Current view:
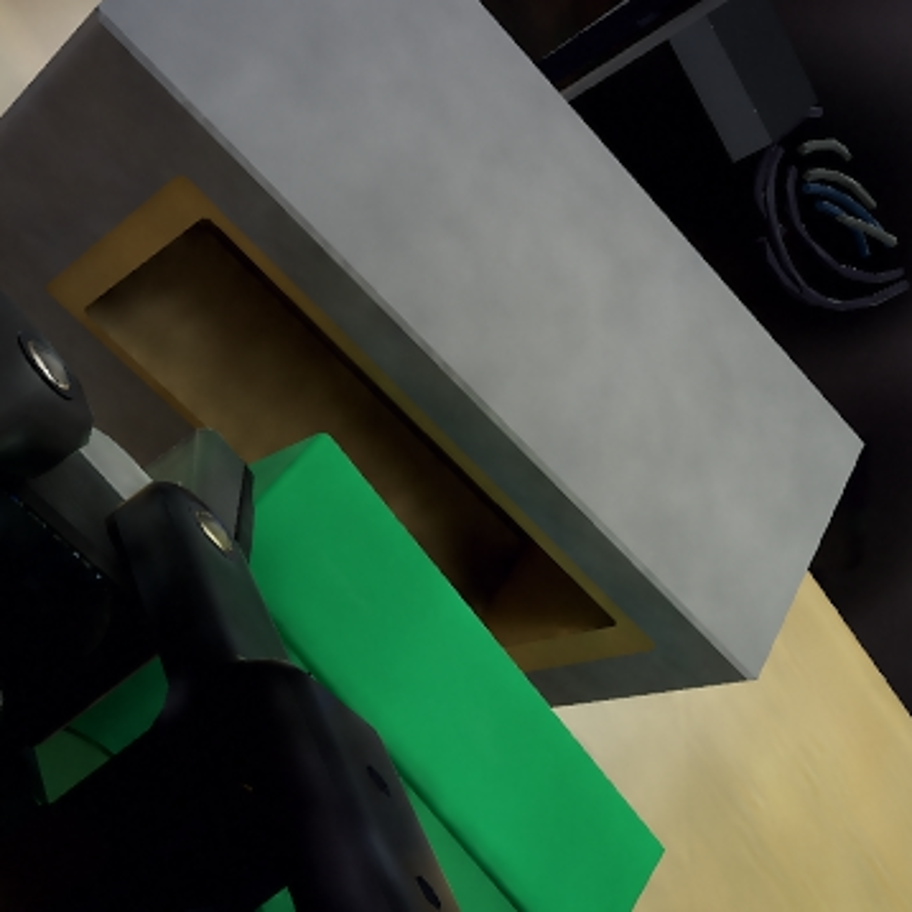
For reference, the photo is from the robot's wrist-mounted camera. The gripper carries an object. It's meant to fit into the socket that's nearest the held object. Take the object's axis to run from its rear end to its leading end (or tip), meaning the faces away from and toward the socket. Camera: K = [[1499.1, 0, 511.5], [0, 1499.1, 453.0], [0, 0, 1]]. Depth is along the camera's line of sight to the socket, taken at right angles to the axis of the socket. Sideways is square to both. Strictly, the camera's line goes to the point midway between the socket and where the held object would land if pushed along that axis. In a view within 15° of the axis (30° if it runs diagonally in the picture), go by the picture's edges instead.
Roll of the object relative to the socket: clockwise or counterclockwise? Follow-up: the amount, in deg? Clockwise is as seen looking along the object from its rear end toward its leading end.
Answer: 1° clockwise
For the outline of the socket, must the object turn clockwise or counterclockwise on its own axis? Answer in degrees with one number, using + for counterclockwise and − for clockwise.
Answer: 1
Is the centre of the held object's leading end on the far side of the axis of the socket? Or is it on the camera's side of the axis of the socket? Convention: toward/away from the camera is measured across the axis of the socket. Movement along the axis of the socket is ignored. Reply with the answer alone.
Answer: far side
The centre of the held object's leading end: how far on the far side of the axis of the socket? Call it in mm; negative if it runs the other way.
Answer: 8.4
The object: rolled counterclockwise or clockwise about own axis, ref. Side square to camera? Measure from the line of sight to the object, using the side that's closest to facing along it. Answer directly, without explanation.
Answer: clockwise
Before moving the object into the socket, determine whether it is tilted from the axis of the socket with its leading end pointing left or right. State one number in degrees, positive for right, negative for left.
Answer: 5
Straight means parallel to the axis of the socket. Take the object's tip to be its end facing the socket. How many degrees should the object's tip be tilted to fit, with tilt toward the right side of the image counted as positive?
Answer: -5°
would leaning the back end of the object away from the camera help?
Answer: yes
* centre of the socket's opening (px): [347, 465]
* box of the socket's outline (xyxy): [81, 214, 620, 657]
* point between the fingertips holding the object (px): [353, 724]
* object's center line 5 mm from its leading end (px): [397, 701]
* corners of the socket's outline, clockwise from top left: [81, 310], [205, 214], [620, 625], [455, 657]
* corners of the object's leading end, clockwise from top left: [179, 495], [326, 429], [669, 851], [495, 863]
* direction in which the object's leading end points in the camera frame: [0.49, -0.60, 0.63]
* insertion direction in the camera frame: [0.45, -0.71, 0.55]
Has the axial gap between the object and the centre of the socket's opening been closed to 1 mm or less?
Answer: no
